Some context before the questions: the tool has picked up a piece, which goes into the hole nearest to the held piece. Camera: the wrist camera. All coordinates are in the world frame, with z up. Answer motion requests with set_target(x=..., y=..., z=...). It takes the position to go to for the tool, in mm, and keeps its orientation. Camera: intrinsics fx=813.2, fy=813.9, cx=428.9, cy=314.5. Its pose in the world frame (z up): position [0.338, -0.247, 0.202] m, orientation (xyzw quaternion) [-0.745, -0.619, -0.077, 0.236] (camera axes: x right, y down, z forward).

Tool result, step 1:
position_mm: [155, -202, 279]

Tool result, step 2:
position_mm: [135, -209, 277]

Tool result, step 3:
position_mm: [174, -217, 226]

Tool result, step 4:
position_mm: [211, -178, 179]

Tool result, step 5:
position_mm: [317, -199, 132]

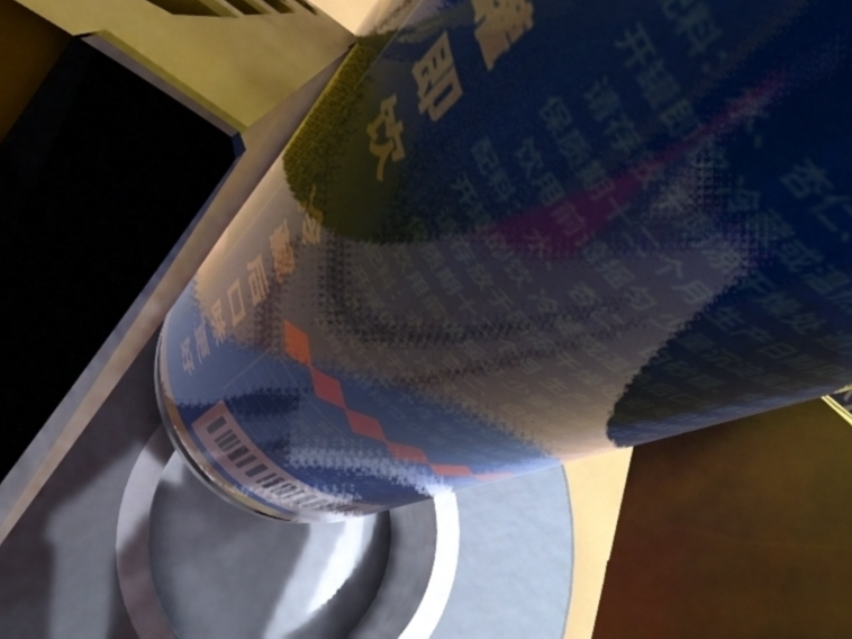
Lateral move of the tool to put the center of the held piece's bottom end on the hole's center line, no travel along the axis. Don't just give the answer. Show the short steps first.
Now at [317, -199, 132]
Move by [26, -2, 0]
x: 317 + 26 = 343
y: -199 - 2 = -201
z: 132 + 0 = 132
Final answer: set_target(x=343, y=-201, z=132)
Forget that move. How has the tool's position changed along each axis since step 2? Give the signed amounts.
[182, 10, -145]
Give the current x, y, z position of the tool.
[317, -199, 132]
